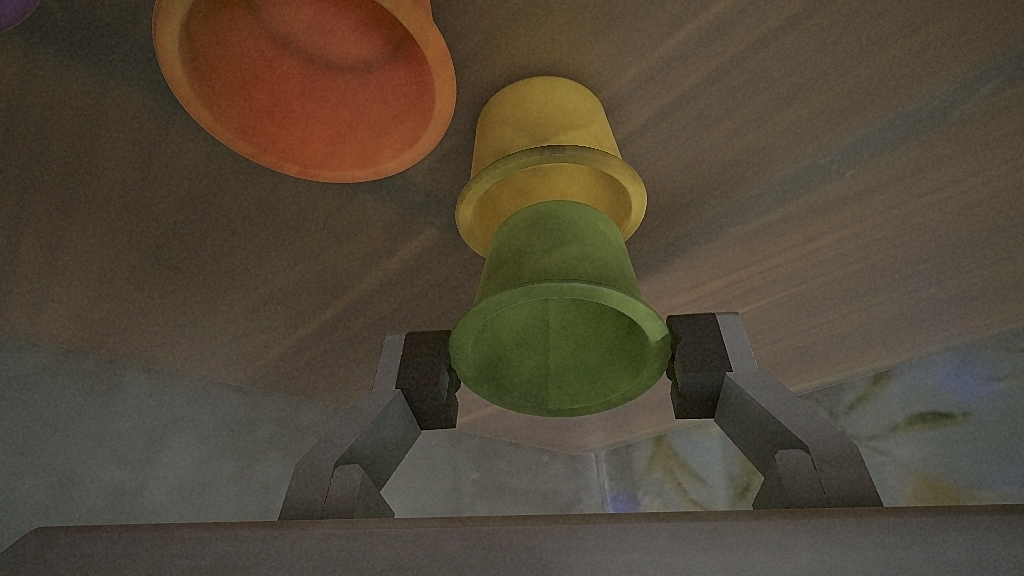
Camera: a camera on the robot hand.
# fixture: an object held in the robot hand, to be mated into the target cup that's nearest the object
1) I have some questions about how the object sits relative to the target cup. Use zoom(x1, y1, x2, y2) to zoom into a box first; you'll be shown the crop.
zoom(370, 110, 720, 460)
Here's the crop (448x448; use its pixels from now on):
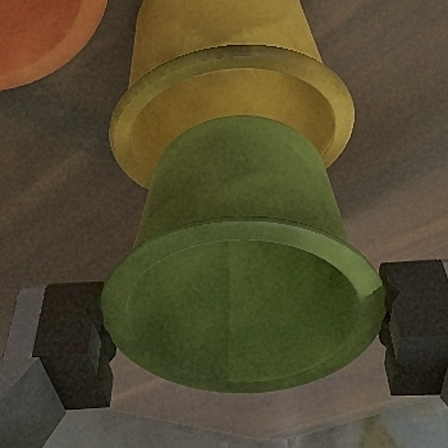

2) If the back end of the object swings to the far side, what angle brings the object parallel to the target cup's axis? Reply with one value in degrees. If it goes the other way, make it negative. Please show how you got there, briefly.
If it were straight, the object would be seen about 56° from end-on
It's seen about 42° from end-on
Its back end leans 56 - 42 = 14° to the near side, so its leading end points to the far side
Answer: 14

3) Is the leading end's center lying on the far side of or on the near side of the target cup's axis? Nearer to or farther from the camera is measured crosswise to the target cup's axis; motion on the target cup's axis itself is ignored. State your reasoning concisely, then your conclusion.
Leading end at (238, 181), target cup at (231, 142)
Gap along the axis ≈ 13.3 mm
Pushed straight in, it lands at (233, 132)
Its miss has a component of 9.6 px to the near side
Scale that way ≈ 2.72 px/mm
Offset = 9.6 / 2.72 = 3.5 mm
Answer: near side
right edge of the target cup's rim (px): (335, 129)
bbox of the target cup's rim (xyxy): [129, 70, 335, 197]
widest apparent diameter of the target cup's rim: 206 px
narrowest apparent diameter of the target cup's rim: 126 px
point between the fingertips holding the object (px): (240, 287)
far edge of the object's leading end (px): (244, 239)
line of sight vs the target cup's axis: 53°
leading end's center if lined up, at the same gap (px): (237, 190)
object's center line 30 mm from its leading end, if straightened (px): (253, 309)
